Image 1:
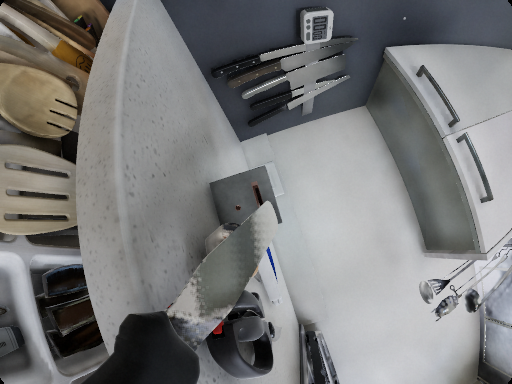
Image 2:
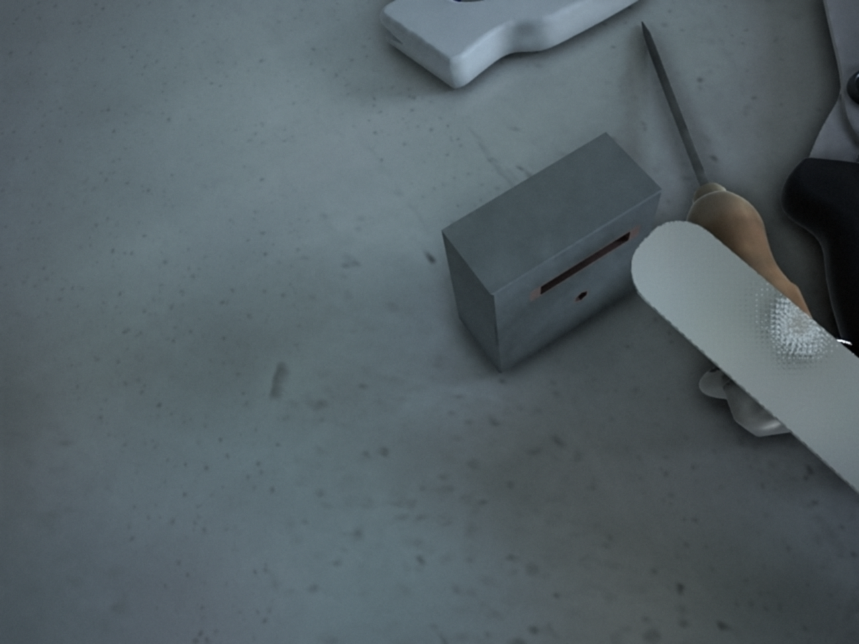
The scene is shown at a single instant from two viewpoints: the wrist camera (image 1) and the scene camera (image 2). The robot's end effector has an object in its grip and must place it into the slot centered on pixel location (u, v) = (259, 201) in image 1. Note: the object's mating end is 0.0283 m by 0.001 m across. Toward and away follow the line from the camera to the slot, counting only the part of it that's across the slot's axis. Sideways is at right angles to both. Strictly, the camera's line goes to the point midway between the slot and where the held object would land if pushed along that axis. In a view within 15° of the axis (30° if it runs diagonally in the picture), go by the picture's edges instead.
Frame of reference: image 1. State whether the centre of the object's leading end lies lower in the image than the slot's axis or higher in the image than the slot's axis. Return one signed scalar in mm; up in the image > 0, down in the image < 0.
-10.1
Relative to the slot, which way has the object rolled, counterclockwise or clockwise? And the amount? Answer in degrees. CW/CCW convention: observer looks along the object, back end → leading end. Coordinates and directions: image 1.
1° counterclockwise
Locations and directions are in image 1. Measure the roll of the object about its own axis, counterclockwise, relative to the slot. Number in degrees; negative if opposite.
1
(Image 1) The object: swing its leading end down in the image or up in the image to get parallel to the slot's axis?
down
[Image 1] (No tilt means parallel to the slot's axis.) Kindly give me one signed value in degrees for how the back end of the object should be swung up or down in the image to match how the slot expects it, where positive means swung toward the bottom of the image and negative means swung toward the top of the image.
-18°
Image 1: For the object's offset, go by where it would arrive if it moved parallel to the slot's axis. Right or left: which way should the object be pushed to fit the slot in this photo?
It should be pushed to the left.
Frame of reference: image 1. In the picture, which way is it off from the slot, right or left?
right
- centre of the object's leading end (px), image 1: (274, 211)
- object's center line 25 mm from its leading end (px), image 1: (267, 221)
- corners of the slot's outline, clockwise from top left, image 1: (252, 186), (257, 184), (266, 216), (261, 218)
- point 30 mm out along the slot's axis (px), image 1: (255, 199)
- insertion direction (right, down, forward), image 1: [0.13, 0.10, 0.99]
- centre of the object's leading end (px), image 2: (644, 238)
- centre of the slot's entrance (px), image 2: (585, 262)
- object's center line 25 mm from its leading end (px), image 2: (713, 297)
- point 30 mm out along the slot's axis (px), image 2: (650, 338)
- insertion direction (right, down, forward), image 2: [-0.52, -0.74, 0.42]
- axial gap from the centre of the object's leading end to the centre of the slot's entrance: 7.8 mm
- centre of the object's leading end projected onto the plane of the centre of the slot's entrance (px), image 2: (627, 219)
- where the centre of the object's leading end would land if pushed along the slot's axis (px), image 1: (274, 211)
